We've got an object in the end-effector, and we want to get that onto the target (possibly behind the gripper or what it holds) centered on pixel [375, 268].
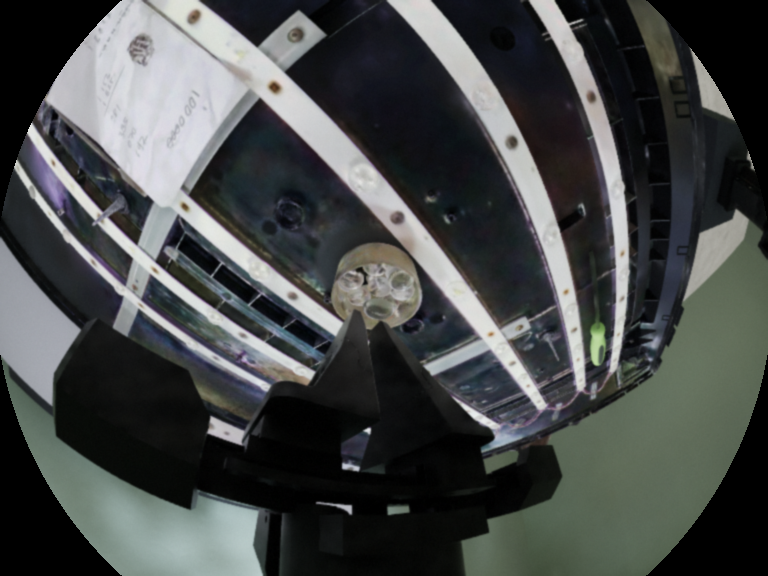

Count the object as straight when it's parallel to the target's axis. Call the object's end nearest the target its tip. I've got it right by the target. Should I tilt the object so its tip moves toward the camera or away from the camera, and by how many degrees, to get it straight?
Tip away from the camera, 12°
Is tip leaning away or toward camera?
toward
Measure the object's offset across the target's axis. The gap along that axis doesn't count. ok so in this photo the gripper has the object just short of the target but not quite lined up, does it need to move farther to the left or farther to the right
farther to the left
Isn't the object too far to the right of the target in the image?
Yes
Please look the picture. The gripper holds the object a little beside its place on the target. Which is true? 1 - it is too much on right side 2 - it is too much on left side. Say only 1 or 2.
1
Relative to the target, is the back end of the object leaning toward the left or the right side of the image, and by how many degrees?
Toward the left side, 8 degrees
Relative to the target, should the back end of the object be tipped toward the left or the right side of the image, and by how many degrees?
Toward the right side, 8 degrees
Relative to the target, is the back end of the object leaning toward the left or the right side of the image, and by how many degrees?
Toward the left side, 8 degrees
